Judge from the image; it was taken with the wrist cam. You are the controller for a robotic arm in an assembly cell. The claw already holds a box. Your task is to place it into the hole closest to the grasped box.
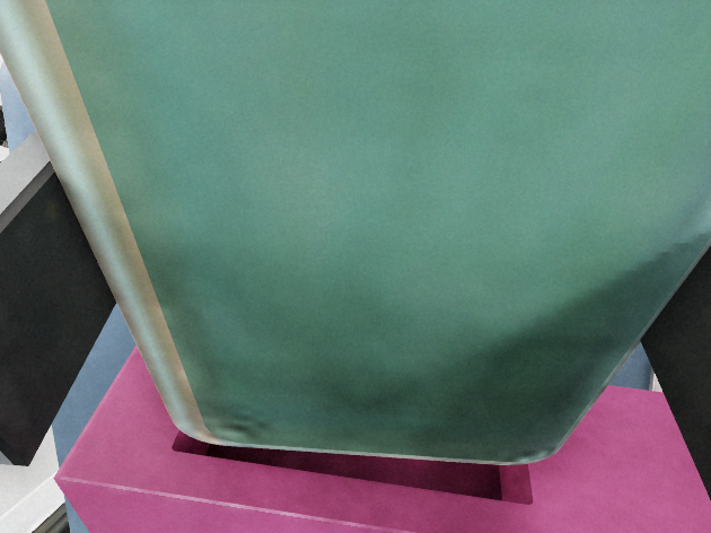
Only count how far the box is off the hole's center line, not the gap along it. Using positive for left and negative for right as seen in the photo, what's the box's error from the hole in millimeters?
-2.0 mm
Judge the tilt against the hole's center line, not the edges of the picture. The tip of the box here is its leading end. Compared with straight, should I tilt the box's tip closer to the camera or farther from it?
Closer to the camera.
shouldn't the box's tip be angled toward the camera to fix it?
yes
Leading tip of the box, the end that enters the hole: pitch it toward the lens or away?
Toward the lens
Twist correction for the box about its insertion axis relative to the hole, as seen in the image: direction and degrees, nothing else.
clockwise 4.6°
